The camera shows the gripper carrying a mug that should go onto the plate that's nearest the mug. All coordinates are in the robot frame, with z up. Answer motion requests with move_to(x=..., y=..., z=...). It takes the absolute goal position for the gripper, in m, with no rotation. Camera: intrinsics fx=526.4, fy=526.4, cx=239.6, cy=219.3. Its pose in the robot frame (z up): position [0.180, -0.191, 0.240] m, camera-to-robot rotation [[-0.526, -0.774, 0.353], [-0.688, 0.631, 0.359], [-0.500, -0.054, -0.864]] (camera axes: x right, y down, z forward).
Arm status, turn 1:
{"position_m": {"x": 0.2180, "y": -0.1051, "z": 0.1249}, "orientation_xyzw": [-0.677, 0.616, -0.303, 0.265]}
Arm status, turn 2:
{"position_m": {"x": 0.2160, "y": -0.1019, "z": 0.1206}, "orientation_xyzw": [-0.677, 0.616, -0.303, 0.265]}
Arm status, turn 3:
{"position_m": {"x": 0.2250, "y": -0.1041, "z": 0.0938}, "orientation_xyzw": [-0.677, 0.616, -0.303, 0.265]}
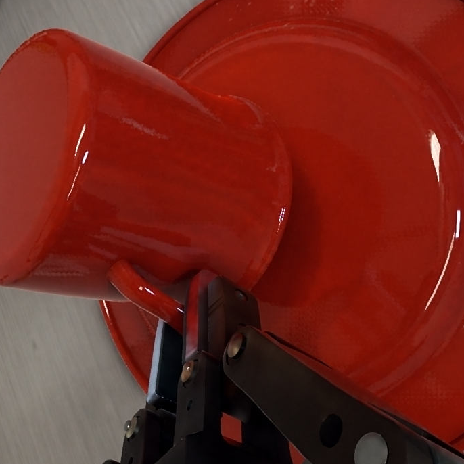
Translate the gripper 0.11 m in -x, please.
move_to(x=0.1150, y=-0.1041, z=0.0938)
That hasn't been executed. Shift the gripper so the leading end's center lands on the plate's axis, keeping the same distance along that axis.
move_to(x=0.2205, y=-0.1085, z=0.0938)
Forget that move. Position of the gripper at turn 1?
{"x": 0.2180, "y": -0.1051, "z": 0.1249}
